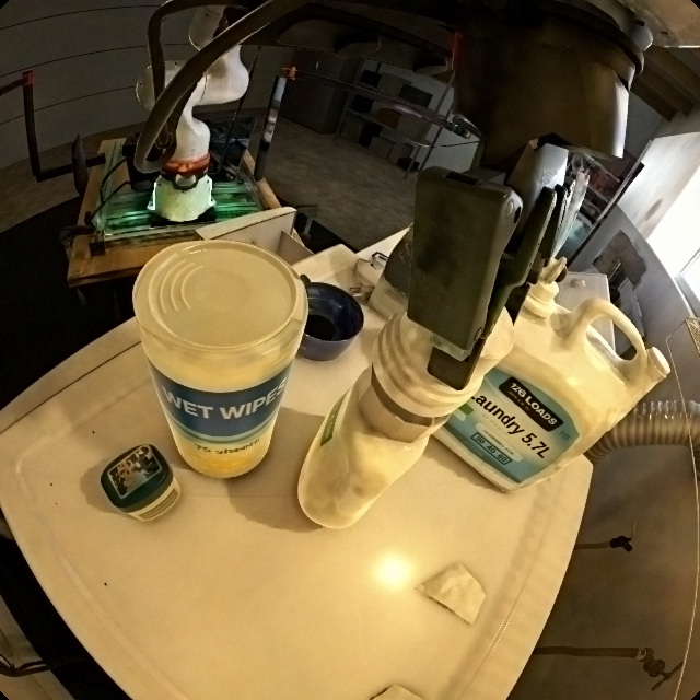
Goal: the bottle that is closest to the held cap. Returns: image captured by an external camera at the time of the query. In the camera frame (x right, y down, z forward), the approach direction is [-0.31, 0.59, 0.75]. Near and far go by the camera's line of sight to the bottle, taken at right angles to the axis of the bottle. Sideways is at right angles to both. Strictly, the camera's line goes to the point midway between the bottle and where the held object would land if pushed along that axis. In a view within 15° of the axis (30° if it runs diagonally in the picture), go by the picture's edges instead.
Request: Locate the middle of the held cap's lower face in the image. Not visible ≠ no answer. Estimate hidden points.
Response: (422, 366)

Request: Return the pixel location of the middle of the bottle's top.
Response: (415, 384)

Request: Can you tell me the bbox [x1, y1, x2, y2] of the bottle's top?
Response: [371, 346, 456, 427]

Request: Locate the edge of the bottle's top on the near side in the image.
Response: (390, 413)

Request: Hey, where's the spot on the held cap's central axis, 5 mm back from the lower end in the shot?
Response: (426, 363)

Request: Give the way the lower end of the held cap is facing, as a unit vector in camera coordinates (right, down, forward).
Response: [-0.30, 0.52, 0.80]

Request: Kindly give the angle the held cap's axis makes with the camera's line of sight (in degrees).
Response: 42°

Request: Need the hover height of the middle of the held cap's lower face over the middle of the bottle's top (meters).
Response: 0.0067 m

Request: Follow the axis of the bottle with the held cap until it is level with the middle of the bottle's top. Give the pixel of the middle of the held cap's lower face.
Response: (418, 372)

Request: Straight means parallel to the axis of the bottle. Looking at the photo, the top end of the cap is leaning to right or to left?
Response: right

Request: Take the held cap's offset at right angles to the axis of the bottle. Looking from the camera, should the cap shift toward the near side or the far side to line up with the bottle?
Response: Near side

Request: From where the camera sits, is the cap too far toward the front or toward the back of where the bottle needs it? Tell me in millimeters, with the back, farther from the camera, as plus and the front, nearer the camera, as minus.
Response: +10.0 mm

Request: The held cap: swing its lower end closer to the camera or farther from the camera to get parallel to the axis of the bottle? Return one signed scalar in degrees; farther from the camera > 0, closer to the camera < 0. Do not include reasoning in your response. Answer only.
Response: -4

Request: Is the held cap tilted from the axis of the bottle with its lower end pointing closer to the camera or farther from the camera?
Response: Farther

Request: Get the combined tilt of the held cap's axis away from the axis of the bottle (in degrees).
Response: 5°

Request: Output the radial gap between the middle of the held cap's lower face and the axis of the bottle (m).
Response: 0.0108 m
